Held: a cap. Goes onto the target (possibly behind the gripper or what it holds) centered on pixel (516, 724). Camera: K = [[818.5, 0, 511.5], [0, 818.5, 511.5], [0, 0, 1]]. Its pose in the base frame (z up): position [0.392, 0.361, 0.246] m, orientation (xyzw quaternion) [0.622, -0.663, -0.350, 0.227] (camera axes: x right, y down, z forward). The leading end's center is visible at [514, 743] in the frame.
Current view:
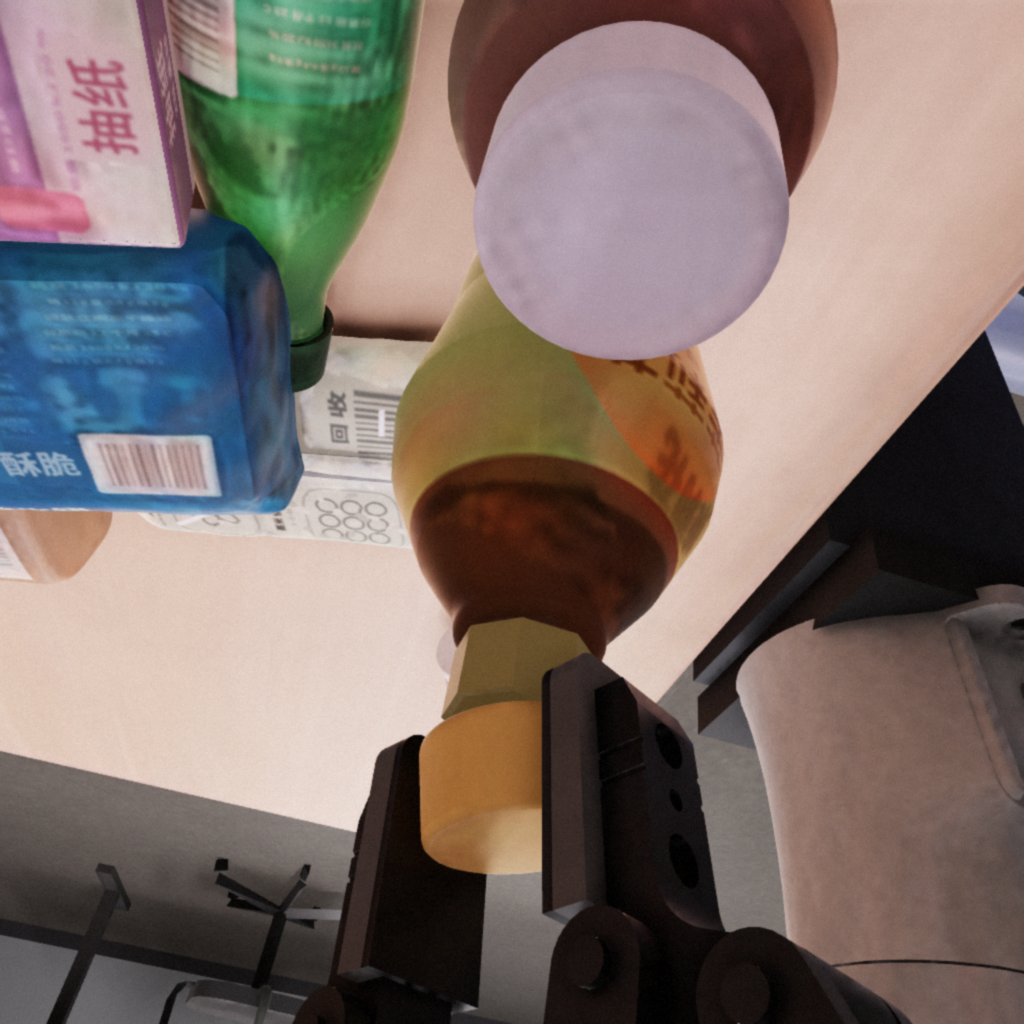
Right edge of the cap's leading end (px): [606, 739]
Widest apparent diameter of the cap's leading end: 189 px
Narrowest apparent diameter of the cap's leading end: 83 px
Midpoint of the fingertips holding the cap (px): [514, 760]
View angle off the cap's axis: 65 deg
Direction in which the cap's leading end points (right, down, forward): [-0.07, -0.75, 0.66]
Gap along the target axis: 3.4 mm
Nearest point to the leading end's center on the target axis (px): [513, 744]
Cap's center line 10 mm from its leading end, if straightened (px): [505, 802]
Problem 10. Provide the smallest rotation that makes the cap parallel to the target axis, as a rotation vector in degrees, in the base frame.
[-12, 2, 0]
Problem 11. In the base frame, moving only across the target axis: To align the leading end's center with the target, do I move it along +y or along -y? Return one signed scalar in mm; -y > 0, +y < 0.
-0.1
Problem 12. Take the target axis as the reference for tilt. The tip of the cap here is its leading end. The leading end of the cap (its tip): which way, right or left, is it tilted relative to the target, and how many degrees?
Left, 12°
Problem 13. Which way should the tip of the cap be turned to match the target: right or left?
Right
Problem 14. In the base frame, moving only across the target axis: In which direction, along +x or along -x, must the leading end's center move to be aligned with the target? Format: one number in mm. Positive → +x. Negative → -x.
-0.3
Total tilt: 12 deg
